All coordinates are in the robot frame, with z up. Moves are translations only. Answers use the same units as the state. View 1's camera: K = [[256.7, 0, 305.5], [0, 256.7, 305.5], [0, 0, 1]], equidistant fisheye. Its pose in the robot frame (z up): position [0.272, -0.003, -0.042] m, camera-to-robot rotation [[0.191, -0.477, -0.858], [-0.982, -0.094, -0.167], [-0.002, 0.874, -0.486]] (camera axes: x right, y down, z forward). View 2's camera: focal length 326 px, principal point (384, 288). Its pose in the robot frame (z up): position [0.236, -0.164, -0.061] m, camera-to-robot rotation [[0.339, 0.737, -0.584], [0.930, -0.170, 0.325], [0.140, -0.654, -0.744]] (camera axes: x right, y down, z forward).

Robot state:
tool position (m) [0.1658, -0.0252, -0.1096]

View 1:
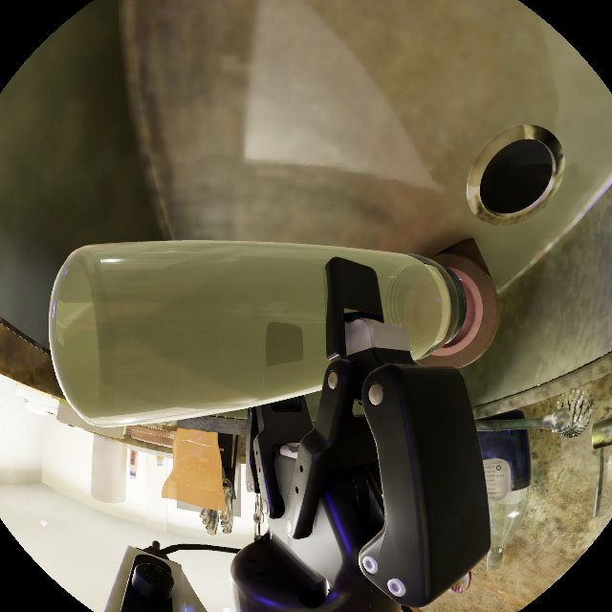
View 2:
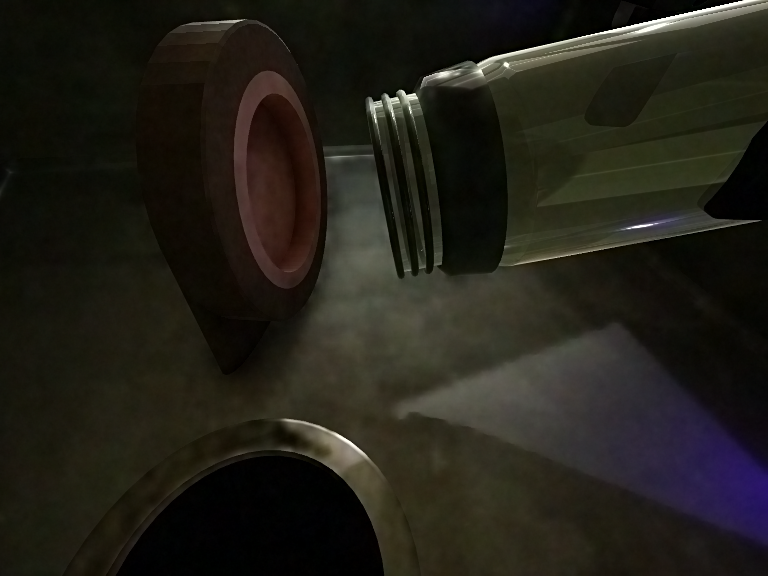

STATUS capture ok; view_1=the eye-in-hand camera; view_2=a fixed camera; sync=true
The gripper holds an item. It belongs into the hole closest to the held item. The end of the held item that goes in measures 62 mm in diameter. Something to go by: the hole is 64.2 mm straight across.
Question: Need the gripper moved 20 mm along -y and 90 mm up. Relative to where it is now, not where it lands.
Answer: [0.0000, -0.0200, 0.0900]
